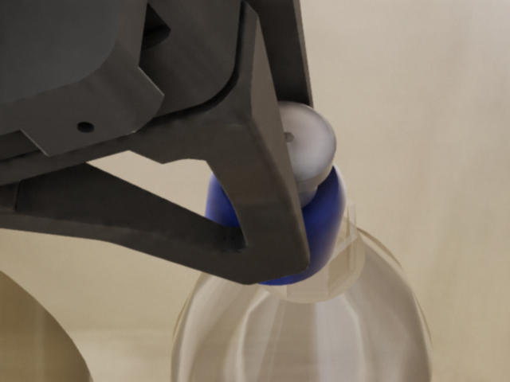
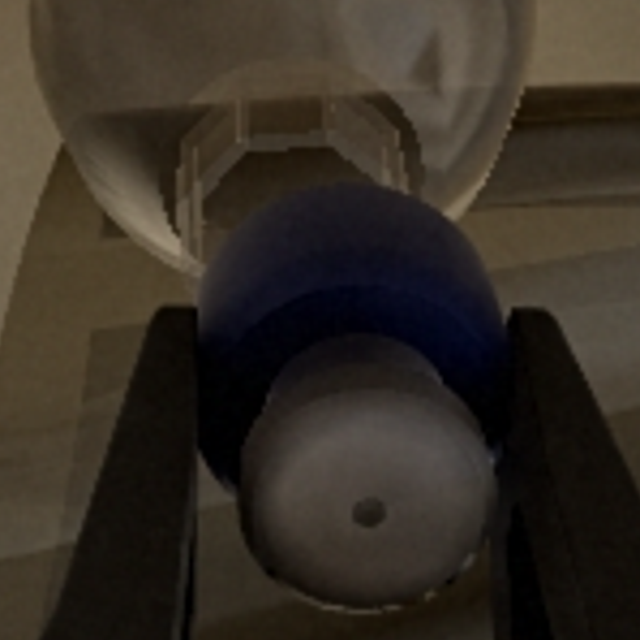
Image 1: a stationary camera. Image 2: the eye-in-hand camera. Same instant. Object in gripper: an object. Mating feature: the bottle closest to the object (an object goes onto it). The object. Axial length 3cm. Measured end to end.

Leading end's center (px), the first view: (270, 228)
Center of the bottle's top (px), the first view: (306, 221)
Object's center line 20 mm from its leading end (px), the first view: (281, 168)
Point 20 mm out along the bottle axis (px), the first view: (308, 161)
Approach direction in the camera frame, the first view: [0.00, 0.58, 0.82]
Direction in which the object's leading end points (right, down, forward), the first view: [-0.09, 0.57, 0.82]
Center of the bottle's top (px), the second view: (295, 239)
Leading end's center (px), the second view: (345, 327)
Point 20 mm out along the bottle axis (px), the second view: (303, 364)
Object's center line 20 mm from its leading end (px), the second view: (359, 442)
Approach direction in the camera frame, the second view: [-0.04, -0.52, 0.85]
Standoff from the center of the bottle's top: 3.3 mm
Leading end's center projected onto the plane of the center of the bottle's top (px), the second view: (343, 308)
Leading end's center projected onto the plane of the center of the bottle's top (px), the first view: (270, 237)

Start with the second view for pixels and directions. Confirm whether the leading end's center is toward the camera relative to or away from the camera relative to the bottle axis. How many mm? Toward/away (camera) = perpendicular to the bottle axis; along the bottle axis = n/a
7.2 mm away

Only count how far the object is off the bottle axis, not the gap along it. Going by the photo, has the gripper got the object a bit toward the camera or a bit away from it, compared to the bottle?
A bit away from the camera, 7.2 mm.

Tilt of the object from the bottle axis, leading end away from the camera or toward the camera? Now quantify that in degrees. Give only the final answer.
5° away

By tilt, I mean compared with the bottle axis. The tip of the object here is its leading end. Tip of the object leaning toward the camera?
No

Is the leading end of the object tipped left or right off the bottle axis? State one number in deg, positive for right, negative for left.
-1

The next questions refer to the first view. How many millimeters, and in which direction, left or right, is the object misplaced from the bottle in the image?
6.9 mm, left

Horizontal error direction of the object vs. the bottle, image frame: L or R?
L
